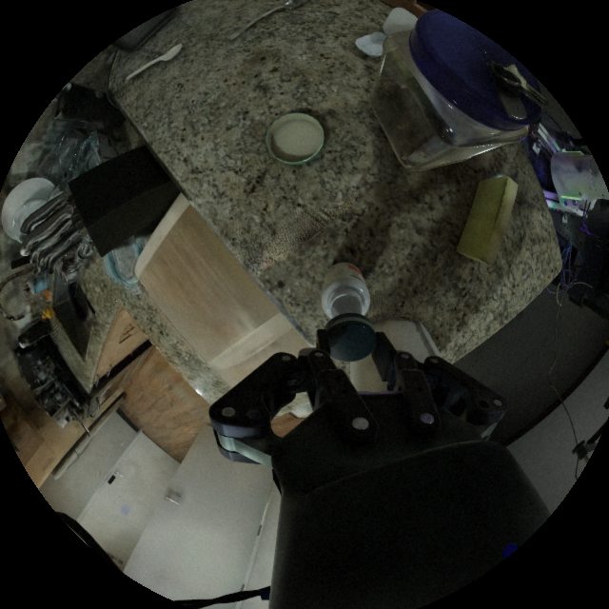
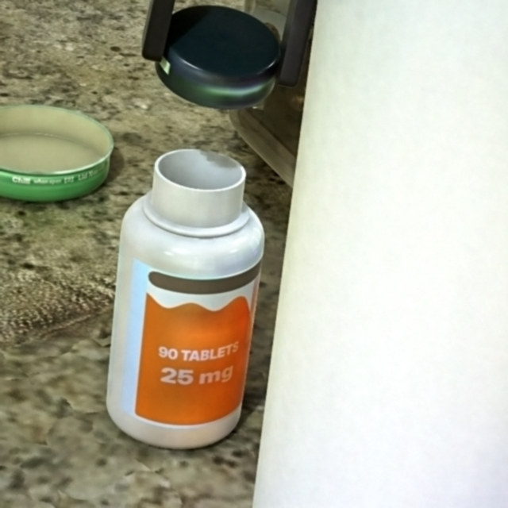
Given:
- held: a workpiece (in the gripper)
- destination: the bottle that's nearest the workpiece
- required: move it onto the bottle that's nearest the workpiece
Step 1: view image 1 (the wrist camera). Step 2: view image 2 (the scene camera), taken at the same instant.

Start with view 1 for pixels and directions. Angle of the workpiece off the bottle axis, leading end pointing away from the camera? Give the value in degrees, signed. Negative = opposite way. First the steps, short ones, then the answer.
Leading end at (348, 333)
10 mm back along its center line: (349, 342)
If it were straight, that would be at (349, 339)
The difference has a component of 2.7 px away from the camera
At about 1.16 px/mm, that's 2.7 / 1.16 = 2.3 mm
Its rear end leans asin(2.3 / 10) = 13° that way, so its leading end points towards the camera
So: -13

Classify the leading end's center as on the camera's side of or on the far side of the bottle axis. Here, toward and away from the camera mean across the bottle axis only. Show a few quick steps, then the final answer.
View 1: leading end at (348, 333), bottle at (346, 310)
View 2: leading end at (214, 72), bottle at (200, 169)
Let g be the gap along the axis, d the offset away from view 1's camera, and s the offset to the right in view 1
s ≈ 0.4 mm
In view 1 it looks 17.9 mm out along the axis: 0.39 g + 0.92 d = 17.9
In view 2 it looks 32.6 mm out along the axis: 0.89 g - 0.44 d + 0.1 s = 32.6
Solving: g = 38.2 mm, d = 3.3 mm
So: Far side

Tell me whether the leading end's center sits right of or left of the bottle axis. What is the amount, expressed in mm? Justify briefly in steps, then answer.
Leading end at (348, 333), bottle at (346, 310)
Gap along the axis ≈ 38.1 mm
Pushed straight on, it lands at (347, 313)
Its miss has a component of 0.4 px right
Scale that way ≈ 1.08 px/mm
Offset = 0.4 / 1.08 = 0.4 mm
So: Right, 0.4 mm

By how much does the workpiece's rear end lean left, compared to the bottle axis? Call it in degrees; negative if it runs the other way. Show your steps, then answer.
Leading end at (348, 333)
10 mm back along its center line: (349, 342)
If it were straight, that would be at (349, 339)
The difference has a component of 0.3 px right
At about 1.35 px/mm, that's 0.3 / 1.35 = 0.2 mm
Its rear end leans asin(0.2 / 10) = 1° that way, so its leading end points left
So: -1

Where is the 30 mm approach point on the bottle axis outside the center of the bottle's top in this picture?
(347, 324)

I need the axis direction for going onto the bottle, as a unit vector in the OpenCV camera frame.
[0.14, -0.37, 0.92]

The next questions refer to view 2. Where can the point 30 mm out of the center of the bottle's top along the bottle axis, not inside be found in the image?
(209, 90)

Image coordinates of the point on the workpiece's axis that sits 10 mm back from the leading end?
(219, 47)

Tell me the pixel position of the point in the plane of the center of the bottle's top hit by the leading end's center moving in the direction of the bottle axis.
(203, 174)

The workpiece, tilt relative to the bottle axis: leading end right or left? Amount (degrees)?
Left, 4°

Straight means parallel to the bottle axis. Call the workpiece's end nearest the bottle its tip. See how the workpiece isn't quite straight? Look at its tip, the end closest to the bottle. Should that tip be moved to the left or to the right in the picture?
Right

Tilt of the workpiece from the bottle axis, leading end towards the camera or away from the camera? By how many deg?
Away, 13°

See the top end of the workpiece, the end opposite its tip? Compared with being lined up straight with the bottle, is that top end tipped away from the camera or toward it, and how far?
Toward the camera, 13 degrees.
